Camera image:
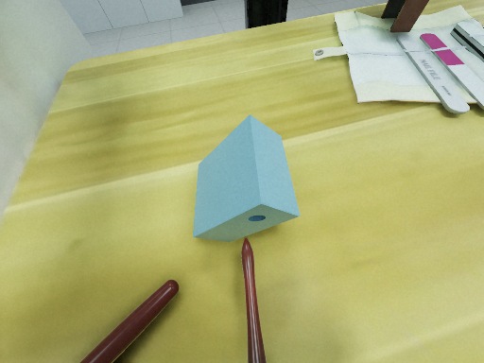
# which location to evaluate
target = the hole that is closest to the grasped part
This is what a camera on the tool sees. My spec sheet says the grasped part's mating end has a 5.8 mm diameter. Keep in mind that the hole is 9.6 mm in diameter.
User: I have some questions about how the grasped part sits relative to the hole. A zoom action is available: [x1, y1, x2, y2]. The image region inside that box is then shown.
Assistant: [190, 170, 320, 300]
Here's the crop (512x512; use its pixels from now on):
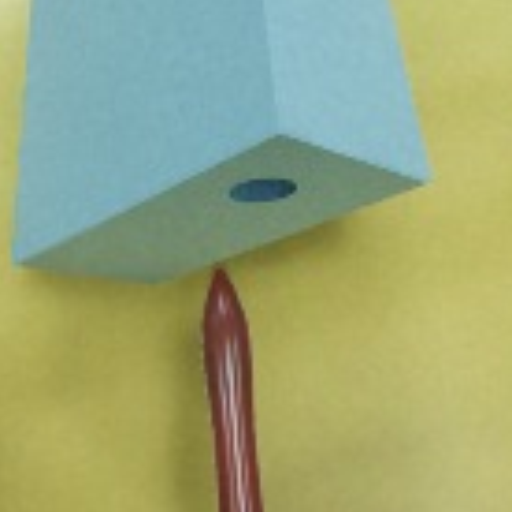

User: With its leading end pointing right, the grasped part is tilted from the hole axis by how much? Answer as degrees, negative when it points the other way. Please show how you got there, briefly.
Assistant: Leading end at x=219, y=266
20 mm back along its center line: x=236, y=459
If it were straight, that would be at x=233, y=459
The difference has a component of 3.3 px right
At about 9.46 px/mm, that's 3.3 / 9.46 = 0.3 mm
Its rear end leans asin(0.3 / 20) = 1° that way, so its leading end points left
So: -1

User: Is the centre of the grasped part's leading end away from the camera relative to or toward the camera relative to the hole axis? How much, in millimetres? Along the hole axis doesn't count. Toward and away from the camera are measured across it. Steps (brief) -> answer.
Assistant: Leading end at x=219, y=266, hole at x=262, y=190
Gap along the axis ≈ 12.3 mm
Pushed straight in, it lands at x=212, y=169
Its miss has a component of 25.8 px toward the camera
Scale that way ≈ 2.69 px/mm
Offset = 25.8 / 2.69 = 9.6 mm
So: Toward, 9.6 mm
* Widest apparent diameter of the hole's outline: 68 px
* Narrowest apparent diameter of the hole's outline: 24 px
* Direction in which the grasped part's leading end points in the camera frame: [-0.08, -0.86, 0.50]
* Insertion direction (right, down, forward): [-0.06, -0.85, 0.52]
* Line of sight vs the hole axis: 70°
